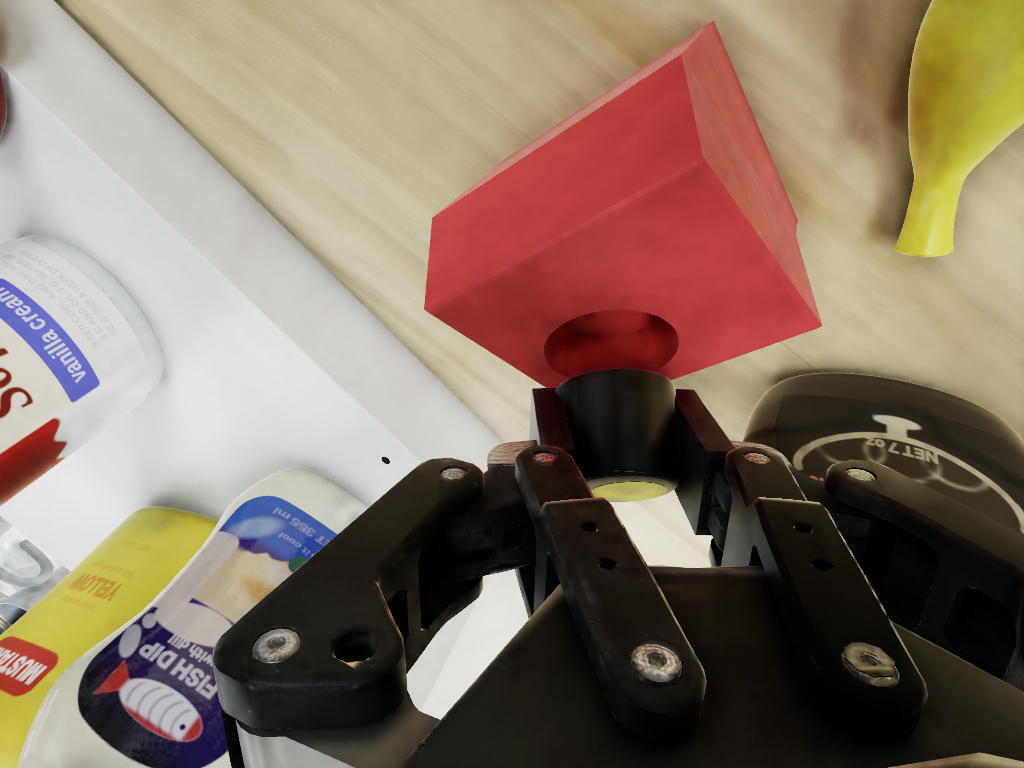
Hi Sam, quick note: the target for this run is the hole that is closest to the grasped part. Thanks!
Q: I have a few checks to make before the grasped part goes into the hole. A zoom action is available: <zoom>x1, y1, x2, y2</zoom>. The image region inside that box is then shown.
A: <zoom>490, 230, 750, 490</zoom>
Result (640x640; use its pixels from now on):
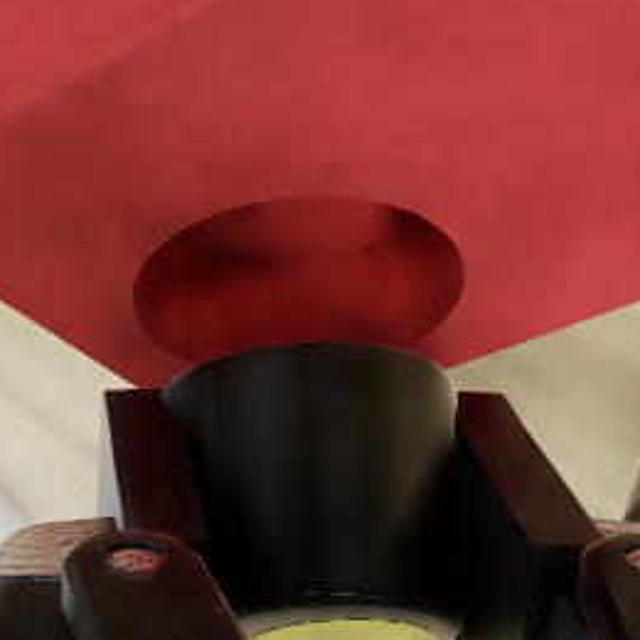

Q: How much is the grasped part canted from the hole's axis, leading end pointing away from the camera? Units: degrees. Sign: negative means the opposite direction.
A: -6.3

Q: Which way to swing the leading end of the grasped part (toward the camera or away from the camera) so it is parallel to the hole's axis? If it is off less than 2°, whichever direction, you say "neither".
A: away

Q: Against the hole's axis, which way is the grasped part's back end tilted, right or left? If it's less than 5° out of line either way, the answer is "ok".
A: ok

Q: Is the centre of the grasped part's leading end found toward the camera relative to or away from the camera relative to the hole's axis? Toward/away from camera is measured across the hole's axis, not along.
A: away

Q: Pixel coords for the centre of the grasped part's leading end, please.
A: (303, 402)

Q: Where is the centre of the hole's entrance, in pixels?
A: (296, 294)

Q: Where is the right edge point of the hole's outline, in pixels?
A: (465, 278)

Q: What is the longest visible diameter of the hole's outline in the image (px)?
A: 333

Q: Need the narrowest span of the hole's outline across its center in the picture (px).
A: 179

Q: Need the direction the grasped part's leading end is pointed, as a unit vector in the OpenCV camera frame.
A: [-0.01, -0.91, 0.40]

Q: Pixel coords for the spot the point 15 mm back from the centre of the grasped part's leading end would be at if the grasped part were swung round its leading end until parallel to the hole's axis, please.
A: (314, 529)

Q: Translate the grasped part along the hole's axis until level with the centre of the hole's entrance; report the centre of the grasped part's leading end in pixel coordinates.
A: (298, 337)
